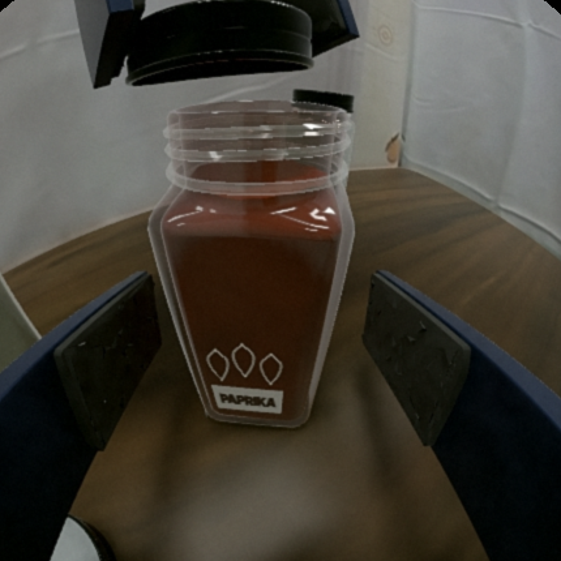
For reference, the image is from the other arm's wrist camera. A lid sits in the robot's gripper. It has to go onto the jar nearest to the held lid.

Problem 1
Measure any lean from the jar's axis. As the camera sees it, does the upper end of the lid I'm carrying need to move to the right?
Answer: Yes
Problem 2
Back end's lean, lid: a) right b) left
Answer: b
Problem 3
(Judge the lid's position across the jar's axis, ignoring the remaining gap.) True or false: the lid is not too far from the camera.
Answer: False
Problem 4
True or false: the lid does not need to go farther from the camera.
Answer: True
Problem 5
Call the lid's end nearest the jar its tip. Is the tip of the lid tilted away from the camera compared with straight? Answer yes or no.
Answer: no
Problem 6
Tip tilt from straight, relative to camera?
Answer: 2° toward the camera.
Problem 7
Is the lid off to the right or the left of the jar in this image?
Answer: The left
